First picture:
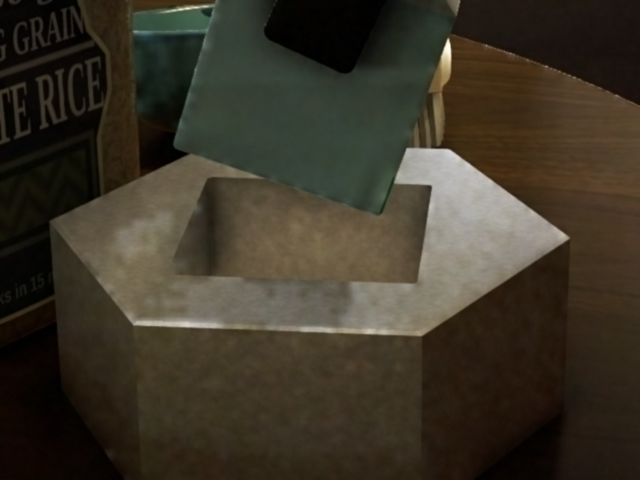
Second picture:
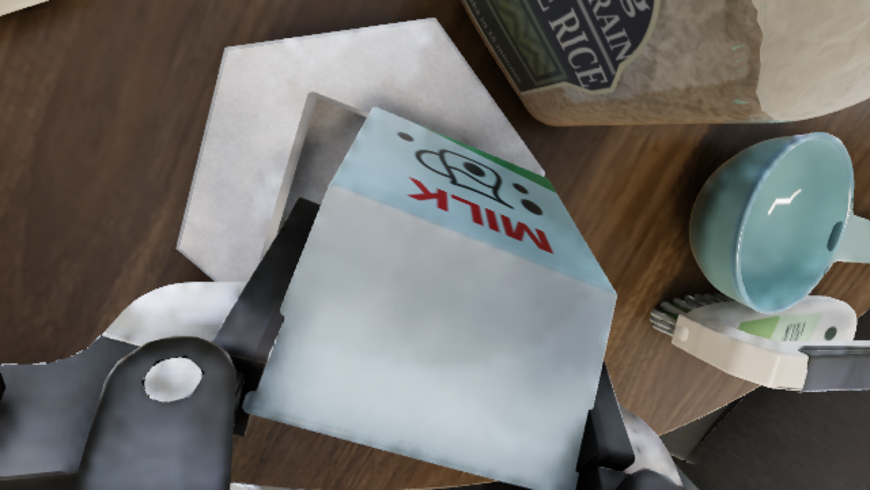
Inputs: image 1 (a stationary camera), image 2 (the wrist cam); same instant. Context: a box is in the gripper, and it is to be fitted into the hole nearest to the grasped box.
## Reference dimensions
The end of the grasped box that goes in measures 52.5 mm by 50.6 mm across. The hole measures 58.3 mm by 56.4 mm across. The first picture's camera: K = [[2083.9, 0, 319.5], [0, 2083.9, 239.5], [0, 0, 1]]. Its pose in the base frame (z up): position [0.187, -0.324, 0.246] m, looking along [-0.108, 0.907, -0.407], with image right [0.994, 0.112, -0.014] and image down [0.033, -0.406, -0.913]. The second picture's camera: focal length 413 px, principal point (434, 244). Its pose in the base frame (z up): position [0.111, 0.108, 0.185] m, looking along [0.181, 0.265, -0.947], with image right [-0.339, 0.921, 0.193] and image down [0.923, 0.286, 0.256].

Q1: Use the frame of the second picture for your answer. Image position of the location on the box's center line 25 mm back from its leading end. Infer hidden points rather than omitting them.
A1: (427, 265)

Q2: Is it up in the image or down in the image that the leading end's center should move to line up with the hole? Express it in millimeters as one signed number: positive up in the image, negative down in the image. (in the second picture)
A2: 0.7

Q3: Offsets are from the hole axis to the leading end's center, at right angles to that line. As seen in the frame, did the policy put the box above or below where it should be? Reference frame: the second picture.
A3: Below

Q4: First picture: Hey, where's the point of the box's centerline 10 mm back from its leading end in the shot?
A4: (304, 99)

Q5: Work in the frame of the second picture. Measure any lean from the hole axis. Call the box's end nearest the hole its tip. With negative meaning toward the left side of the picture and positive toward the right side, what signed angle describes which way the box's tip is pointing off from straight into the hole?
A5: +11°

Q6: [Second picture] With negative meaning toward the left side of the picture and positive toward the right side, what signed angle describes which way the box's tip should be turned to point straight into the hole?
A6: -11°

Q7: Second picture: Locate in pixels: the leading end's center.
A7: (429, 218)

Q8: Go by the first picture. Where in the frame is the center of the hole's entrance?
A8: (306, 227)

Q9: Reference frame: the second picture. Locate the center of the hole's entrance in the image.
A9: (372, 208)

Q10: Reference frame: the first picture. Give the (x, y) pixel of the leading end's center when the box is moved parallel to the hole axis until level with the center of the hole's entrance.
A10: (293, 201)

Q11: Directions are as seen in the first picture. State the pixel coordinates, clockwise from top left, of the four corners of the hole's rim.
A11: (207, 176), (433, 183), (417, 283), (165, 275)

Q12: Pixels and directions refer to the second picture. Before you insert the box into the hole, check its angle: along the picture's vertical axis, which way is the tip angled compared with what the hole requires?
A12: Up

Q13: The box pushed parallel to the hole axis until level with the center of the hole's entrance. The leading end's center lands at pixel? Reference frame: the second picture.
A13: (420, 209)

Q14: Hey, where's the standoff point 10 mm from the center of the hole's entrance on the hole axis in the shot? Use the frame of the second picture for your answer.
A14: (373, 214)

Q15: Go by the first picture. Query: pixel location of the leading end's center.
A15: (292, 135)

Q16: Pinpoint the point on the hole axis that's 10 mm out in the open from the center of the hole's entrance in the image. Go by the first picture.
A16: (305, 187)

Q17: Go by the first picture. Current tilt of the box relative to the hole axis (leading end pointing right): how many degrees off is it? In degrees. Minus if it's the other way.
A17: -18

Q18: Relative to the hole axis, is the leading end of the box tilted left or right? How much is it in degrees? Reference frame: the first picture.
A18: 18 degrees left
